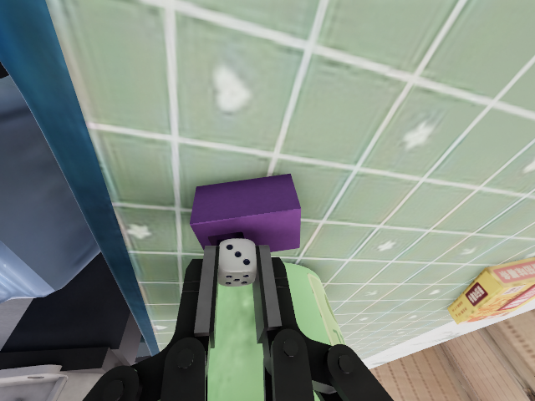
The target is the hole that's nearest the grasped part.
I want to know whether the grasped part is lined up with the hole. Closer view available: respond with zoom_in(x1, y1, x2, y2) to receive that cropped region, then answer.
zoom_in(180, 220, 280, 320)
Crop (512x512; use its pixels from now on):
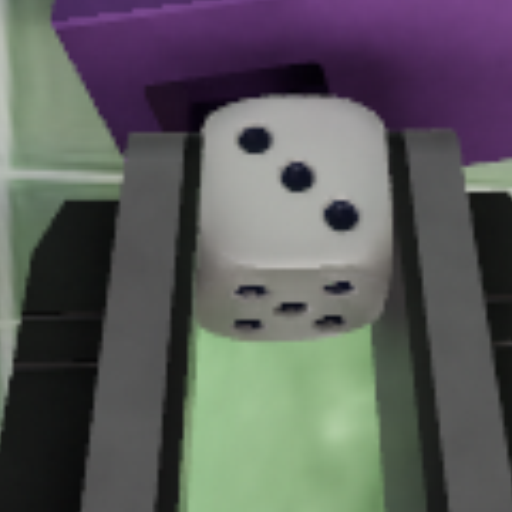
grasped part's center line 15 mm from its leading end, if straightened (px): [292, 277]
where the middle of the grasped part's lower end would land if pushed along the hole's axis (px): [289, 98]
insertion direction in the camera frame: [-0.11, -0.70, 0.71]
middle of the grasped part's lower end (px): [290, 137]
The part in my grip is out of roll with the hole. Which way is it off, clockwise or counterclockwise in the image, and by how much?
Clockwise, by 14°.
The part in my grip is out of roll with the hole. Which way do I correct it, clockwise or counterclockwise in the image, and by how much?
Counterclockwise, by 14°.
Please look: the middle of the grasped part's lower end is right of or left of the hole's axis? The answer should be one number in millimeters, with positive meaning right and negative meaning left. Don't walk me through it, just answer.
4.1
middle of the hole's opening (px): [249, 124]
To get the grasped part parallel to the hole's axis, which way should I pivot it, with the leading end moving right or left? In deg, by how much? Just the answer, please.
0°
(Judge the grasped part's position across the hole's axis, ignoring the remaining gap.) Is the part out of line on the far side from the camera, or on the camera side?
On the camera side, 4.4 mm.
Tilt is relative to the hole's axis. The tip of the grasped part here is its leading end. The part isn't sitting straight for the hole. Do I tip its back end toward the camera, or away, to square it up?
Toward
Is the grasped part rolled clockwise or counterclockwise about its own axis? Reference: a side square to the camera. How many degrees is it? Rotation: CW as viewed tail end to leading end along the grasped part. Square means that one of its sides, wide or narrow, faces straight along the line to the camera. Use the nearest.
clockwise, 4°
